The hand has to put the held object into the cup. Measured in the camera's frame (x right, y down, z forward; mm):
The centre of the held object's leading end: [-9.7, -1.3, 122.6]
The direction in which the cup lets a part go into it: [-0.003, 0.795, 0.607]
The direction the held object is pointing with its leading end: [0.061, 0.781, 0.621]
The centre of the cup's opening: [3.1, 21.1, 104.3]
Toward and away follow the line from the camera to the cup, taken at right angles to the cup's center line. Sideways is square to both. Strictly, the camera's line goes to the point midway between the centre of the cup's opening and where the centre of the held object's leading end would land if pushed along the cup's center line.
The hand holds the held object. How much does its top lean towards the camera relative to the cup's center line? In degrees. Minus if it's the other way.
1
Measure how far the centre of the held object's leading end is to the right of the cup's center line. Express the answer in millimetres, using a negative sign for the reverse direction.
-11.8
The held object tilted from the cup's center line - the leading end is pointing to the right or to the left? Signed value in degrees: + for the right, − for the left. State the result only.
4
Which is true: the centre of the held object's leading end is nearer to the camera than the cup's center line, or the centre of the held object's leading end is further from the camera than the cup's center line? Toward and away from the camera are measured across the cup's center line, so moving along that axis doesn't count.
further
